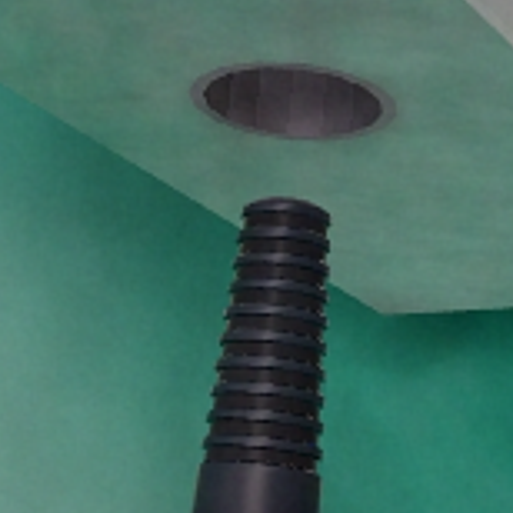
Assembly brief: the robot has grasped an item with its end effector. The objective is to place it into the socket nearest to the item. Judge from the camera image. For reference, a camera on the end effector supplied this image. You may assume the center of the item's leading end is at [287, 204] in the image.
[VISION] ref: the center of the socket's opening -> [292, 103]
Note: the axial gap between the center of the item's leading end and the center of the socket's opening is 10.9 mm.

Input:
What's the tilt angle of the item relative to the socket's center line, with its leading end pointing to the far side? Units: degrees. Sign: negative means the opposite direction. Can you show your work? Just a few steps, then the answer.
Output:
If it were straight, the item would be seen about 71° from end-on
It's seen about 76° from end-on
Its back end leans 76 - 71 = 5° to the far side, so its leading end points to the near side
=> -5
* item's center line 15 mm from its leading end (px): [271, 361]
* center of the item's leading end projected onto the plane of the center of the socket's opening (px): [299, 96]
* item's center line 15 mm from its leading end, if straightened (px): [271, 358]
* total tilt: 5°
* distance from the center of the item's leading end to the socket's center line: 2.1 mm
